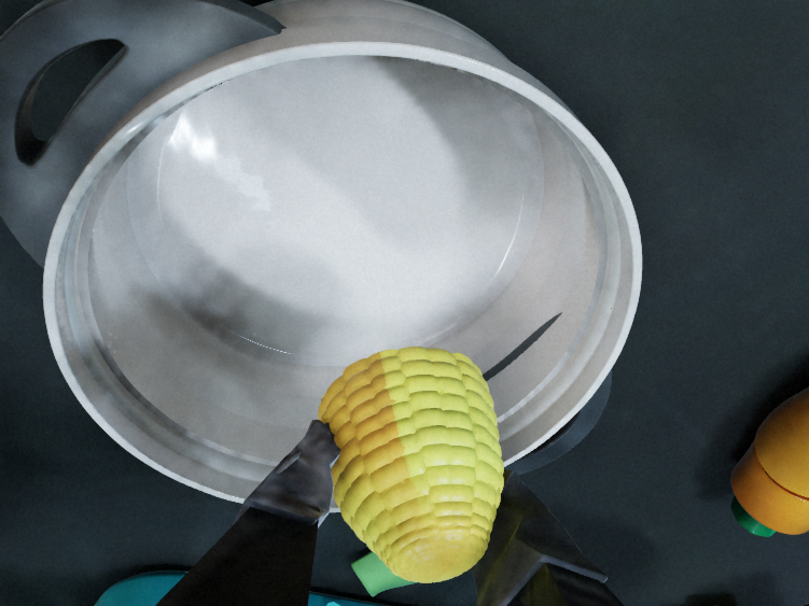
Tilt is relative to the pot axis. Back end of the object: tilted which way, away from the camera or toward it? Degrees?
Away from the camera, 5°
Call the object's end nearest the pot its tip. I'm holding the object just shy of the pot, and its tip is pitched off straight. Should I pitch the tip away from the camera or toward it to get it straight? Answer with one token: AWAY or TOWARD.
AWAY
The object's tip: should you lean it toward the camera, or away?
away
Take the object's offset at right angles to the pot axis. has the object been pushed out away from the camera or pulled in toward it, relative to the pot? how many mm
pushed out away from the camera, 18 mm
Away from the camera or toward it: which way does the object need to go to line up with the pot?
toward
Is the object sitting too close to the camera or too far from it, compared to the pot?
Too far
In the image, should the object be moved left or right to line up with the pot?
Left
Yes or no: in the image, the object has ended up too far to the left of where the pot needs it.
No
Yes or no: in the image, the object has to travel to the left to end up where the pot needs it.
Yes
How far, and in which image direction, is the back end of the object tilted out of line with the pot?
2° to the right
